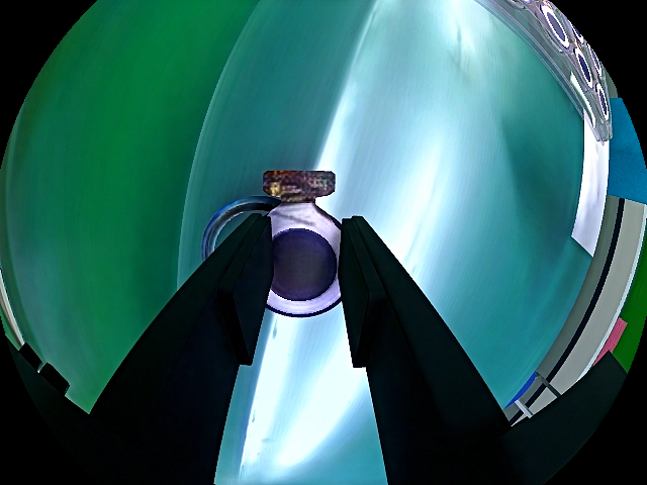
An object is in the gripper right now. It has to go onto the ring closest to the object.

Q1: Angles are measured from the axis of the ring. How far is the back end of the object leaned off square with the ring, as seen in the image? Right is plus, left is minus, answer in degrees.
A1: -5°
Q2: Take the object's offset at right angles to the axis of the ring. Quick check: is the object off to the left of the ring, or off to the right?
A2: It's off to the right.
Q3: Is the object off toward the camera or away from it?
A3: toward
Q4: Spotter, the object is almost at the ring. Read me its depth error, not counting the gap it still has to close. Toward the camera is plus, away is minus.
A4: +10 mm
